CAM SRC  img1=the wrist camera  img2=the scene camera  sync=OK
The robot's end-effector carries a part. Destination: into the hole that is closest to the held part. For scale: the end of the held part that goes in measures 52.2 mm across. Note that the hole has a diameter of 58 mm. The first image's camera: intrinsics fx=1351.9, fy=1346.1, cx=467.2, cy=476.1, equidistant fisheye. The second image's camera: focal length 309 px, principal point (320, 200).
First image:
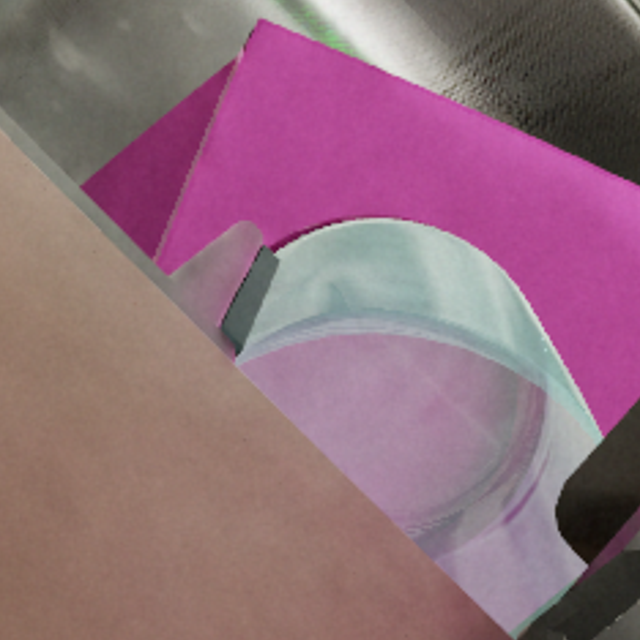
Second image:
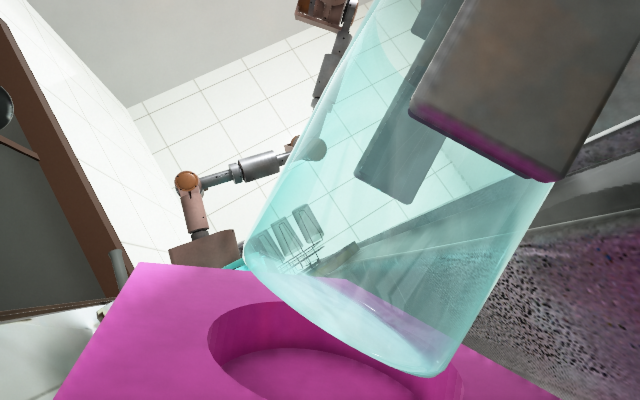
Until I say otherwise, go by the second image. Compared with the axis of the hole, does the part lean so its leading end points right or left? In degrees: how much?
19 degrees left
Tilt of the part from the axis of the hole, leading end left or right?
Left
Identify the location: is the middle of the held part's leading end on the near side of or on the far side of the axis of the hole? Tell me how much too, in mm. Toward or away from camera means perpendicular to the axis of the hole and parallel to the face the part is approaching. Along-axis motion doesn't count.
3 mm to the near side
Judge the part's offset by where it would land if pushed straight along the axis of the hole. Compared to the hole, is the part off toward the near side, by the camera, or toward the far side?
Toward the near side, 3 mm.
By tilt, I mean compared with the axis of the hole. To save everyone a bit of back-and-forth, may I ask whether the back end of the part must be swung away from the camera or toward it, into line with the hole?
Toward
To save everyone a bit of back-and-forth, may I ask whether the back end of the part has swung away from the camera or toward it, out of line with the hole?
Away
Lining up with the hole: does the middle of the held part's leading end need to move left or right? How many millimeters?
1 mm right
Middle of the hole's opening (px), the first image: (374, 395)
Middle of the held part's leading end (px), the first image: (379, 378)
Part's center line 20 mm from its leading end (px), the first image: (378, 422)
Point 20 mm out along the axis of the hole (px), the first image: (402, 402)
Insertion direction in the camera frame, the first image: [-0.27, -0.11, 0.96]
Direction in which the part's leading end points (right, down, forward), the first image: [-0.05, -0.38, 0.93]
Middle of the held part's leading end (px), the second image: (334, 306)
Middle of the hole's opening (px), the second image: (332, 341)
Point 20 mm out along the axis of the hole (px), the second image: (347, 259)
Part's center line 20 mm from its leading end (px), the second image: (375, 231)
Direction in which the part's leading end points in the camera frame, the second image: [-0.50, 0.86, -0.08]
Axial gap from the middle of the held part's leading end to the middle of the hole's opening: 9 mm
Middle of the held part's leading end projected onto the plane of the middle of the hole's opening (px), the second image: (327, 345)
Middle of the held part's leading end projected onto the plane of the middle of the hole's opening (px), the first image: (367, 375)
